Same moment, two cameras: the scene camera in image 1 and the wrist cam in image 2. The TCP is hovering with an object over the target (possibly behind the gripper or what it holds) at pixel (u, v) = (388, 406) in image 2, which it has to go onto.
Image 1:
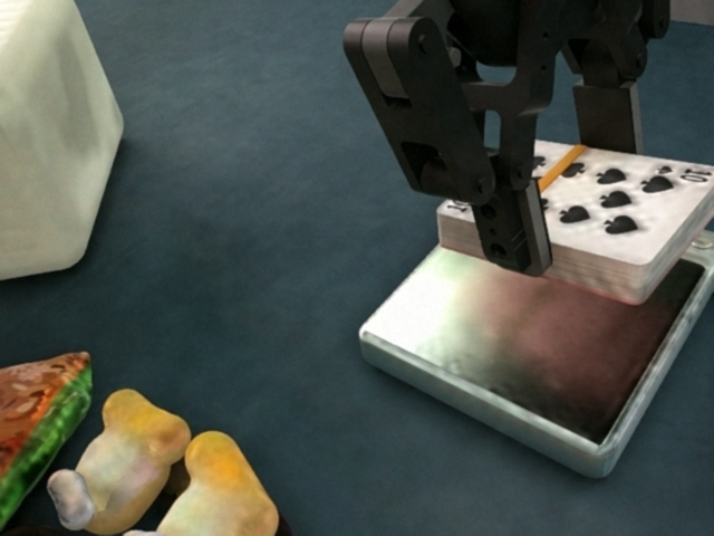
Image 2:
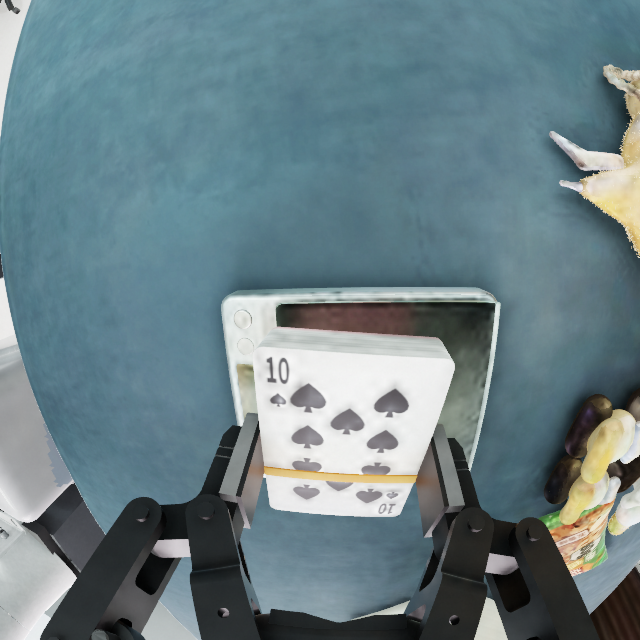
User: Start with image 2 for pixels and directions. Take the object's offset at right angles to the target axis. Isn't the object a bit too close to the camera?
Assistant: Yes

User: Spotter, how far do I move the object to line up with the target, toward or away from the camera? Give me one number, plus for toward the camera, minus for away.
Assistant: -6.4 mm

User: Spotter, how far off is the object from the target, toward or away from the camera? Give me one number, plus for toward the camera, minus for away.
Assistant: +6.4 mm

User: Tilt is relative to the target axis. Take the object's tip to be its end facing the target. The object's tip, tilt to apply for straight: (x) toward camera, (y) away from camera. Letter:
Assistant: y

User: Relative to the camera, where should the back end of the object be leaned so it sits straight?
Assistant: Toward the camera

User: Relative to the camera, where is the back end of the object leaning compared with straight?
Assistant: Away from the camera

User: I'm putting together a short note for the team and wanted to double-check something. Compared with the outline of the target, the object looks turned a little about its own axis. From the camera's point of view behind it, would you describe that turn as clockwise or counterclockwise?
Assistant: Clockwise

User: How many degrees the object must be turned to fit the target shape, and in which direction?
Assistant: 5° counterclockwise

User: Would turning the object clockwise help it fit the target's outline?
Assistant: No.

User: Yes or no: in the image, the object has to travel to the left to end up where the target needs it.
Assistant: No

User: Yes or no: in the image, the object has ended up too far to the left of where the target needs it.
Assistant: Yes

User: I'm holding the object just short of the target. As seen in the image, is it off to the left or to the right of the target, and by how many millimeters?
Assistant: To the left, 18.4 mm
